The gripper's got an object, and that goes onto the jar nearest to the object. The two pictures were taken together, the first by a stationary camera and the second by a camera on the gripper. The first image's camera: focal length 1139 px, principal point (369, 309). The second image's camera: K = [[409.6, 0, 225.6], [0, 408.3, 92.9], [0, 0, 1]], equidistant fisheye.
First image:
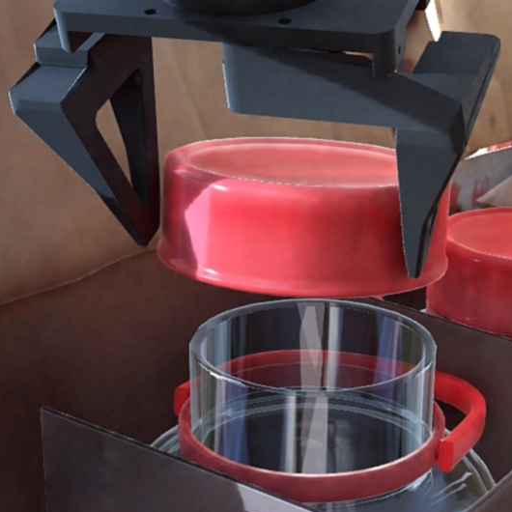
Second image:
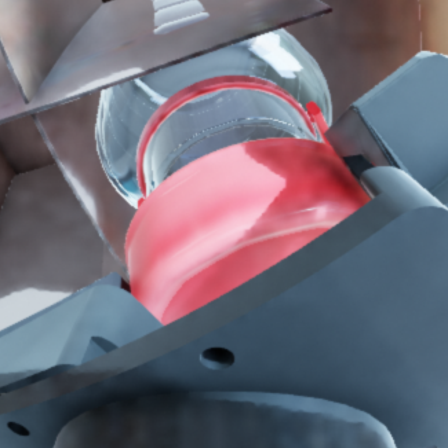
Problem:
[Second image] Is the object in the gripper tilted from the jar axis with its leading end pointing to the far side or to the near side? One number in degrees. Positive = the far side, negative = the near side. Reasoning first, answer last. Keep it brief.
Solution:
Leading end at (254, 242)
10 mm back along its center line: (261, 259)
If it were straight, that would be at (261, 258)
The difference has a component of 1.0 px to the far side
At about 1.52 px/mm, that's 1.0 / 1.52 = 0.7 mm
Its tail end leans asin(0.7 / 10) = 4° that way, so its leading end points to the near side
Answer: -4
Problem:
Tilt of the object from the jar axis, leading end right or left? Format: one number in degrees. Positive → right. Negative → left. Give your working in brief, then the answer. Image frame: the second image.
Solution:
Leading end at (254, 242)
10 mm back along its center line: (261, 259)
If it were straight, that would be at (261, 258)
The difference has a component of 0.0 px right
At about 2.44 px/mm, that's 0.0 / 2.44 = 0.0 mm
Its tail end leans asin(0.0 / 10) = 0° that way
Answer: 0
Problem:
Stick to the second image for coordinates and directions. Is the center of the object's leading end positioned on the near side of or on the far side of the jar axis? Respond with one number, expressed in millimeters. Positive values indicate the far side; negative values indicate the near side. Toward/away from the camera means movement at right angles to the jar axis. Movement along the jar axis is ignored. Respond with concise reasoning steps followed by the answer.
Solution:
The second image: leading end at (254, 242), jar at (243, 203)
The first image: leading end at (303, 256), jar at (314, 340)
Let g be the gap along the axis, d the offset away from the second image's camera, and s the offset to the right in the second image
s ≈ -1.6 mm
In the second image it looks 17.9 mm out along the axis: 0.67 g + 0.75 d = 17.9
In the first image it looks 32.1 mm out along the axis: 0.93 g + 0.31 d + 0.21 s = 32.1
Solving: g = 38.3 mm, d = -10.4 mm
Answer: -10.4
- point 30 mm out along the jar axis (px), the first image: (315, 269)
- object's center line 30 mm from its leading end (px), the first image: (307, 178)
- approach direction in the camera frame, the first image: [-0.03, 0.94, 0.35]
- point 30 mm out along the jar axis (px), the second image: (258, 242)
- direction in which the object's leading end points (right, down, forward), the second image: [-0.22, -0.46, 0.86]
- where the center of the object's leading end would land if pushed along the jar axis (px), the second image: (235, 189)
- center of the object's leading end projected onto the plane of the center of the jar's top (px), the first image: (302, 349)
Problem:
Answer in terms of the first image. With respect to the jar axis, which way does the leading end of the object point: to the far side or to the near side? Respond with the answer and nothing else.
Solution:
near side
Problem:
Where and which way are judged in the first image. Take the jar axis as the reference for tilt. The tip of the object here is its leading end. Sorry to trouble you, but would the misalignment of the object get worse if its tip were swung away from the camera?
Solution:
No
